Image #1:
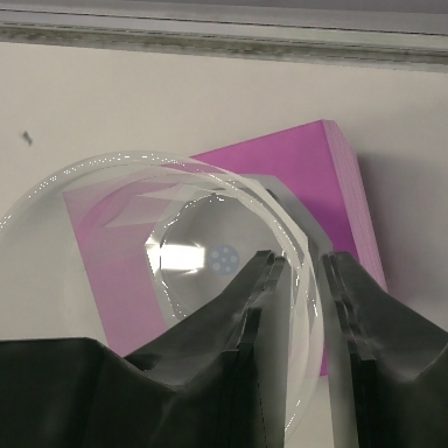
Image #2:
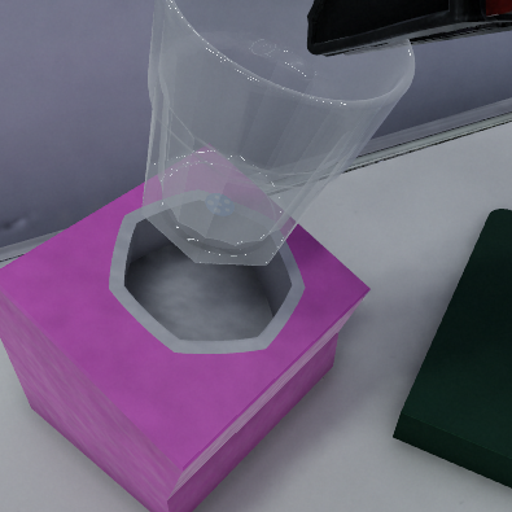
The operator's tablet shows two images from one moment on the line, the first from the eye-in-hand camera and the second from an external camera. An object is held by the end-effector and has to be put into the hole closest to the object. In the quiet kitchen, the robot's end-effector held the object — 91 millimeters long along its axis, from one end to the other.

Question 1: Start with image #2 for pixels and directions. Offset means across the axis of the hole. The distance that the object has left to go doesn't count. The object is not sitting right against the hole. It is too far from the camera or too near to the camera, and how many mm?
Too far from the camera, by 10.5 mm.

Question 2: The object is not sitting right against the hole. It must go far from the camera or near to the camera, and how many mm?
Near to the camera, by 10.5 mm.

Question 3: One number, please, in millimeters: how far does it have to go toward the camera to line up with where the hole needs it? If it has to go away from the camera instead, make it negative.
+10.5 mm

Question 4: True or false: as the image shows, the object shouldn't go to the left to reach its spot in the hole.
True

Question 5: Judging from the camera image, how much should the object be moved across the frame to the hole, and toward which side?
4.5 mm toward the right

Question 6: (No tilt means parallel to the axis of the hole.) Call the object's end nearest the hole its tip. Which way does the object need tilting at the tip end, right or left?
Right

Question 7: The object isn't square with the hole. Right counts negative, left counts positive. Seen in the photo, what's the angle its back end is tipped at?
-2°

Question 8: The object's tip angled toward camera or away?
toward

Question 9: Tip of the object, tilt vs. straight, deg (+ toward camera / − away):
6°
